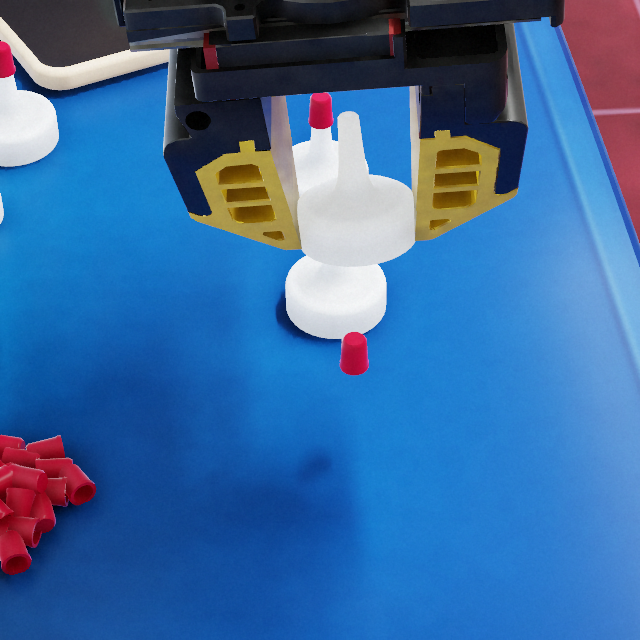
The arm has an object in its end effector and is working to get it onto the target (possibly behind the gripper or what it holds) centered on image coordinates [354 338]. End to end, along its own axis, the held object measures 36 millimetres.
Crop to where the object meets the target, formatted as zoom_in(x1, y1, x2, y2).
zoom_in(190, 120, 500, 430)
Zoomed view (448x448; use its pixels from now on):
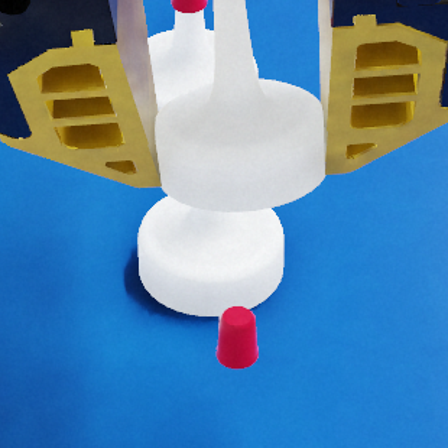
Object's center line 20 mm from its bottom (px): (235, 73)
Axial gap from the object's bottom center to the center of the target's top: 38.7 mm
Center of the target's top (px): (237, 315)
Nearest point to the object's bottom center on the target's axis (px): (237, 162)
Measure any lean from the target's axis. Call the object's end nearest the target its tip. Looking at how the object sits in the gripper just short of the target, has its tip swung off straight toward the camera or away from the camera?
Its tip has swung 11° toward the camera.
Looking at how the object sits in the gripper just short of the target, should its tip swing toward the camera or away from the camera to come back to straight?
Its tip should swing 11° away from the camera.
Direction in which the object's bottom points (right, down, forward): [0.08, 0.85, 0.52]
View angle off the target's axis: 47°
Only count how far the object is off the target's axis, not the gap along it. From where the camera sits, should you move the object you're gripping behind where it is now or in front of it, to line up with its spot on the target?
Behind
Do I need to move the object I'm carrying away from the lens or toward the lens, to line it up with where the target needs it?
I need to move it away from the lens.
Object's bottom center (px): (242, 169)
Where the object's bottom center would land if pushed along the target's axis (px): (242, 322)
